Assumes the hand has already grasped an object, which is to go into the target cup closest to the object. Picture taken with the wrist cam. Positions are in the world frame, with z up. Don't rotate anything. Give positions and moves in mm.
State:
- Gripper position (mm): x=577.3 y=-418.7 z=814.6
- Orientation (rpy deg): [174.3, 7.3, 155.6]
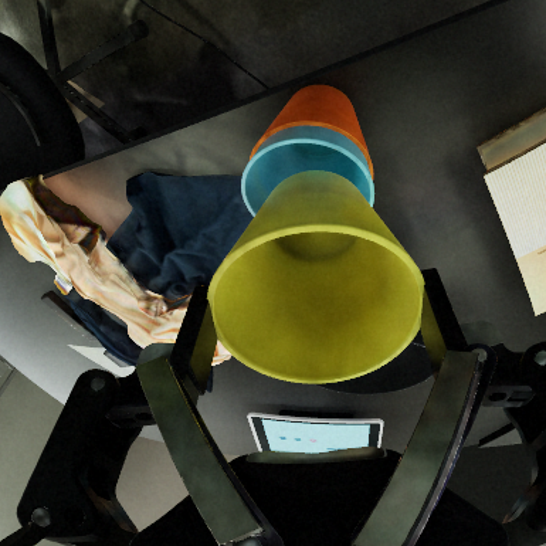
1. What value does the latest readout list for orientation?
[174.3, 7.3, 155.6]
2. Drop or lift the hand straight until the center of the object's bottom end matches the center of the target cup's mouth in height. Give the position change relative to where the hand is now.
x=0.0 y=0.0 z=-17.3
